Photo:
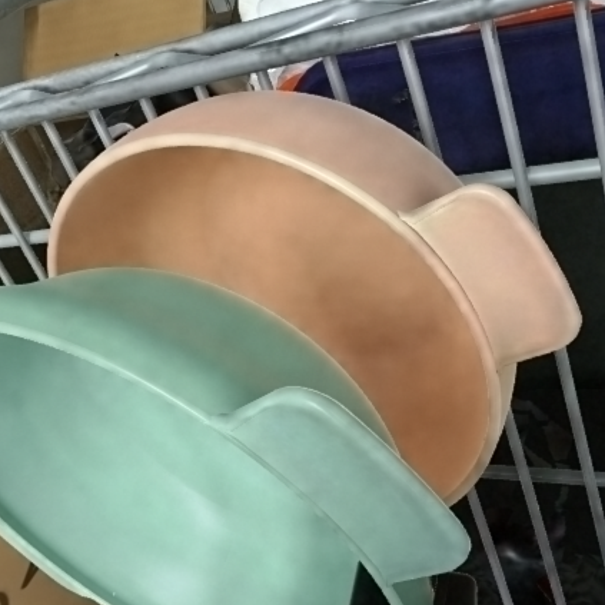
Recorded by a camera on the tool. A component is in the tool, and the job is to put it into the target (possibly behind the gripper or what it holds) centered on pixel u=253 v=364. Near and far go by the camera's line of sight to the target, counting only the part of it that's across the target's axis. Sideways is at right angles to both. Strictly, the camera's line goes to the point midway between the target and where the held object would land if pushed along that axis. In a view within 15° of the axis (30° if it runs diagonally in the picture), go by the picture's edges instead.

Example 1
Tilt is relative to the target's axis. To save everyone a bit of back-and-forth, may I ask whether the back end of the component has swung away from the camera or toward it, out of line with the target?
Away

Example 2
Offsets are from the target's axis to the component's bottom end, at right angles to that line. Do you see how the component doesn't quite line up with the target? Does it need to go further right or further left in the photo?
It needs to go further left.

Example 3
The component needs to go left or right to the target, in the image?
Left

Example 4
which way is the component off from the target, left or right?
right

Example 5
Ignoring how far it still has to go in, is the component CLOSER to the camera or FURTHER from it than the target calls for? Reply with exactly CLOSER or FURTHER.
CLOSER
